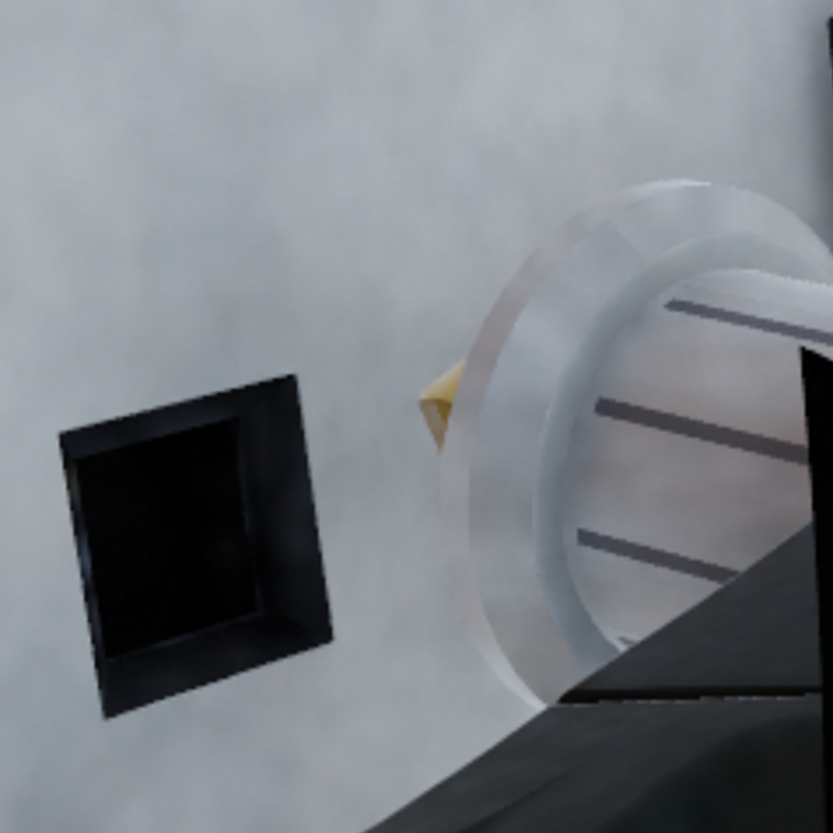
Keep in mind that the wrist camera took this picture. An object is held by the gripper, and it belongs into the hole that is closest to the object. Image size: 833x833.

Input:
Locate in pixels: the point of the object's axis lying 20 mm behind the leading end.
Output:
(760, 482)
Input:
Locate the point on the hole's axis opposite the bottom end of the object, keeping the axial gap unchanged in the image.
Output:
(380, 564)
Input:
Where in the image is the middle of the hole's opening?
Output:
(203, 542)
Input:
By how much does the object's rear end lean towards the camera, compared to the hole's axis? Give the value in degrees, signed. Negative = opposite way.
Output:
0
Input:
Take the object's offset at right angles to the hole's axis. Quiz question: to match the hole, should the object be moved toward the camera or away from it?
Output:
Toward it
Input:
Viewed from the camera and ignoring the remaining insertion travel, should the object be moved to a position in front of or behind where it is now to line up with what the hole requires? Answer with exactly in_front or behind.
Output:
in_front
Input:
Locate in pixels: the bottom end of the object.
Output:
(486, 413)
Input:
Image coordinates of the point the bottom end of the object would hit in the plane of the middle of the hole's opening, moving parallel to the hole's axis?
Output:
(307, 401)
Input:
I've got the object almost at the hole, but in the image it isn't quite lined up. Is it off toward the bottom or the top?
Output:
top
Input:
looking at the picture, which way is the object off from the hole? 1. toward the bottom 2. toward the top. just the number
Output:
2
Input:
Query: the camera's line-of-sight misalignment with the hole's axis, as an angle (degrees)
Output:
36°
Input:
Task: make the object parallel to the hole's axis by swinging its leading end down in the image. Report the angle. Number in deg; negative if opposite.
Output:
7
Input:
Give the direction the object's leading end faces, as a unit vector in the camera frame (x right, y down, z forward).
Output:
[-0.72, -0.15, 0.68]
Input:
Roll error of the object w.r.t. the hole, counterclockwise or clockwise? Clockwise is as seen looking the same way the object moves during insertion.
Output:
counterclockwise
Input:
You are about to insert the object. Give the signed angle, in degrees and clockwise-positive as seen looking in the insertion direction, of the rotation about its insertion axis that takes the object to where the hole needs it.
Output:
+23°
